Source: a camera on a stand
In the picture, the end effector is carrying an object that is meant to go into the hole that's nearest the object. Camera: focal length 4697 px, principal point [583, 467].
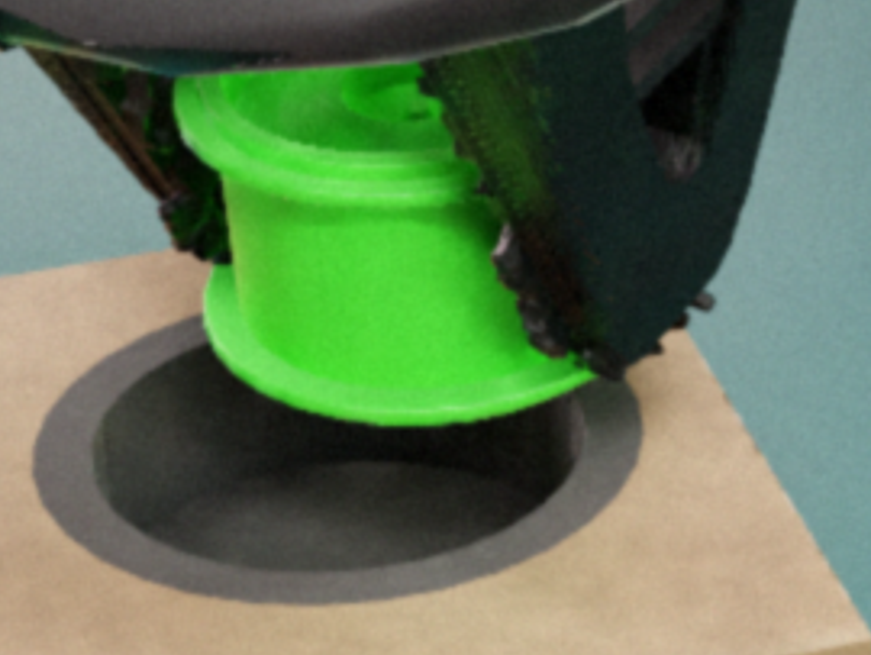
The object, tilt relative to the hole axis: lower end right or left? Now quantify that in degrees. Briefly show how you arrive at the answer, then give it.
Lower end at [439, 309]
20 mm back along its center line: [413, 74]
If it were straight, that would be at [424, 66]
The difference has a component of 11.9 px left
At about 13.99 px/mm, that's 11.9 / 13.99 = 0.9 mm
Its top leans asin(0.9 / 20) = 3° that way, so its lower end points right
Answer: 3° right
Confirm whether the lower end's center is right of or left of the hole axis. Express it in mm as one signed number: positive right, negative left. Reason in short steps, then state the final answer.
Lower end at [439, 309], hole at [338, 438]
Gap along the axis ≈ 6.1 mm
Pushed straight in, it lands at [443, 380]
Its miss has a component of 109.1 px right
Scale that way ≈ 13.56 px/mm
Offset = 109.1 / 13.56 = 8.0 mm
Answer: 8.0
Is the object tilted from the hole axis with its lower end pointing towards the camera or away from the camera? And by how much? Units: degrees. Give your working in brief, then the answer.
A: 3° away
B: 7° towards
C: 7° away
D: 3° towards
If it were straight, the object would be seen about 61° from end-on
It's seen about 58° from end-on
Its top leans 61 - 58 = 3° towards the camera, so its lower end points away from the camera
Answer: A
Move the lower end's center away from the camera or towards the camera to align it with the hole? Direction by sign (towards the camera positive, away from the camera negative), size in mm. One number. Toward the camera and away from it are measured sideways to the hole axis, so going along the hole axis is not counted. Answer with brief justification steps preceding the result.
Lower end at [439, 309], hole at [338, 438]
Gap along the axis ≈ 6.1 mm
Pushed straight in, it lands at [443, 380]
Its miss has a component of 50.3 px away from the camera
Scale that way ≈ 6.91 px/mm
Offset = 50.3 / 6.91 = 7.3 mm
Answer: 7.3
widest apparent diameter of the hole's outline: 495 px
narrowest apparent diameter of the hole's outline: 253 px
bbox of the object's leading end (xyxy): [209, 188, 669, 440]
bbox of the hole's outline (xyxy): [90, 315, 584, 572]
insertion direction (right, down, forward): [0.04, 0.85, 0.52]
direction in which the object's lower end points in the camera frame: [0.08, 0.82, 0.57]
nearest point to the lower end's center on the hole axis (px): [332, 366]
